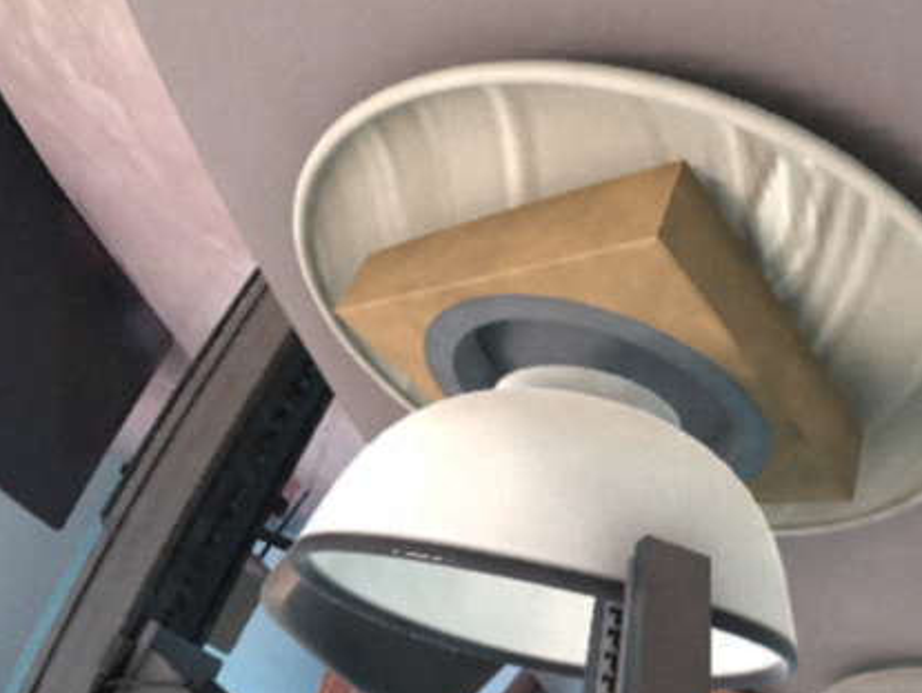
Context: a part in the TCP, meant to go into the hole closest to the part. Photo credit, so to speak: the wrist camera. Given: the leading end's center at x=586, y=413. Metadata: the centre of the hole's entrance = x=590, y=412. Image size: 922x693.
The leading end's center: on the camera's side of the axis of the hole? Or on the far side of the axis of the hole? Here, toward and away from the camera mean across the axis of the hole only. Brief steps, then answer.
Leading end at x=586, y=413, hole at x=590, y=412
Gap along the axis ≈ 5.9 mm
Pushed straight in, it lands at x=593, y=394
Its miss has a component of 18.8 px towards the camera
Scale that way ≈ 1.76 px/mm
Offset = 18.8 / 1.76 = 10.7 mm
So: Camera's side
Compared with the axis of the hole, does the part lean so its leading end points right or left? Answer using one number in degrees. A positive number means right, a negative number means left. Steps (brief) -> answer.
Leading end at x=586, y=413
50 mm back along its center line: x=545, y=602
If it were straight, that would be at x=518, y=593
The difference has a component of 28.1 px right
At about 4.42 px/mm, that's 28.1 / 4.42 = 6.4 mm
Its tail end leans asin(6.4 / 50) = 7° that way, so its leading end points left
So: -7
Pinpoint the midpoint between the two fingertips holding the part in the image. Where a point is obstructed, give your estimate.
x=653, y=570
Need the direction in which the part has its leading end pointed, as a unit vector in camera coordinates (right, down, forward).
[0.17, -0.78, 0.61]
